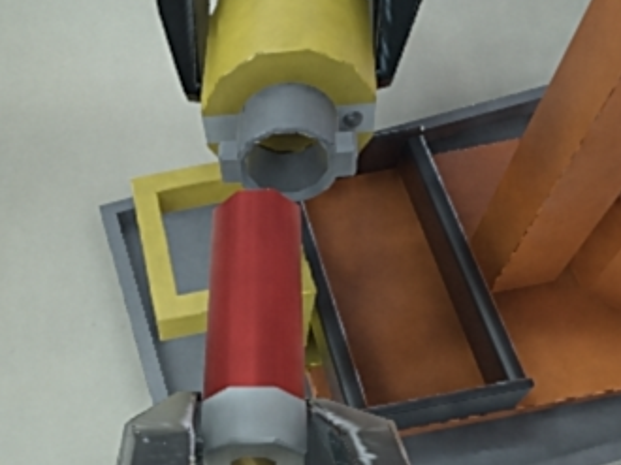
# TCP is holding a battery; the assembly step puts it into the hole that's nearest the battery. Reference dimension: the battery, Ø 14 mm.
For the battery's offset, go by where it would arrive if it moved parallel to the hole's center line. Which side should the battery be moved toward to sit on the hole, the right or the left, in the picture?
right
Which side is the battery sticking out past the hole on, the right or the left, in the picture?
left
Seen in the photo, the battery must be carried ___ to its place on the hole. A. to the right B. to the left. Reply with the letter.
A
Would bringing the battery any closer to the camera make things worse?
Yes
